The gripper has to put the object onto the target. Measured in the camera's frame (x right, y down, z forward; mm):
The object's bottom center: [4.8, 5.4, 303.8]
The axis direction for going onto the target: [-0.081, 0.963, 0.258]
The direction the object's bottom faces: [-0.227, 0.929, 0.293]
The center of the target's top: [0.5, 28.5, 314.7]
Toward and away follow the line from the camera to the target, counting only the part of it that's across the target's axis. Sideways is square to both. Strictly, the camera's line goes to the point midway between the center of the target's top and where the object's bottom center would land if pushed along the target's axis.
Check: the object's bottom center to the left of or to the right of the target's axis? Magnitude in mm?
right, 2.4 mm
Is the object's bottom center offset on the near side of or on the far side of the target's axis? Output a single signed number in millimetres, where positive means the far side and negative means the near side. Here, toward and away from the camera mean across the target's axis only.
-4.5
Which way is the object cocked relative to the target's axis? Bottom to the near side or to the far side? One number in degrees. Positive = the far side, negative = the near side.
2
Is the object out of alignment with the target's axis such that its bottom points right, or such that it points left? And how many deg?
left, 9 degrees
